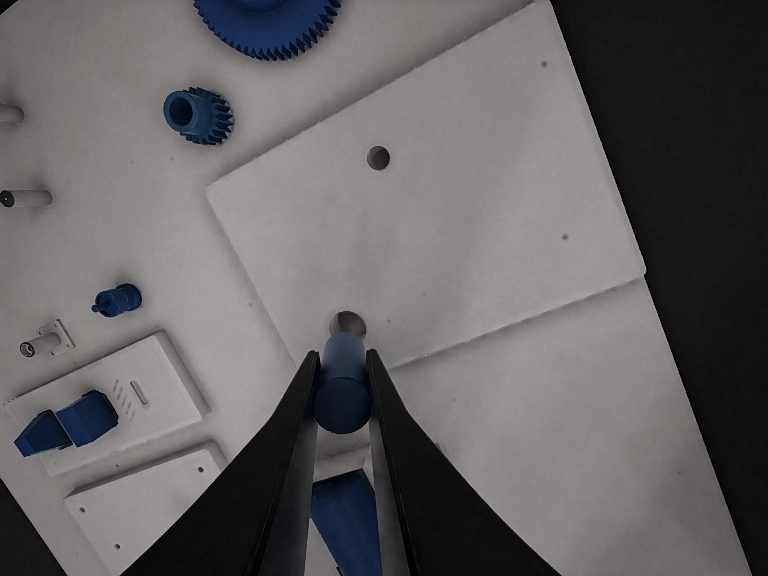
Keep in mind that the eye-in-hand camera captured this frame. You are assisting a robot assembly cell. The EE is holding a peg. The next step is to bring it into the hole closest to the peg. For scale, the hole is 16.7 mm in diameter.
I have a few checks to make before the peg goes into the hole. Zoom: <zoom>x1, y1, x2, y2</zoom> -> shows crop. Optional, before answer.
<zoom>210, 250, 430, 470</zoom>
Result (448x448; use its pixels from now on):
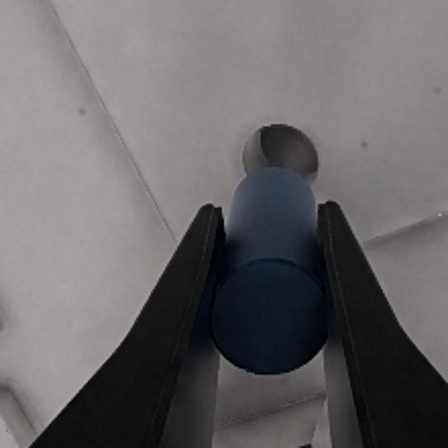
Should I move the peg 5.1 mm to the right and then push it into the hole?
Not yet. That move goes the wrong way. Swing the peg's tail end 15° to the left and 6° toward the bottom of the picture, pivoting on its leading end. Shift the peg 5.1 mm to the left. Then guide it straight in.
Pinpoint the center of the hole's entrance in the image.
x=280, y=161
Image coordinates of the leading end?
x=273, y=207
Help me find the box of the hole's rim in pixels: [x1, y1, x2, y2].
[243, 124, 318, 197]
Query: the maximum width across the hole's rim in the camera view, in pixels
78
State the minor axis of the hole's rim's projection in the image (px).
70
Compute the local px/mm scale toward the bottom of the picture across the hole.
4.4
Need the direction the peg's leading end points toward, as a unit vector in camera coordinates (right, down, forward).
[-0.09, -0.14, 0.99]
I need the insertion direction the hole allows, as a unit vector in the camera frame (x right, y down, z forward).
[0.17, -0.24, 0.95]
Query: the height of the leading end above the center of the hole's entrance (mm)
24.4
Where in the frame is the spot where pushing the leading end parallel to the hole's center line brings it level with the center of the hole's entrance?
x=303, y=163
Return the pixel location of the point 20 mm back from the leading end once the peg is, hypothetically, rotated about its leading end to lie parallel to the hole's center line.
x=241, y=255
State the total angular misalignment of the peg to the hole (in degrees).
16
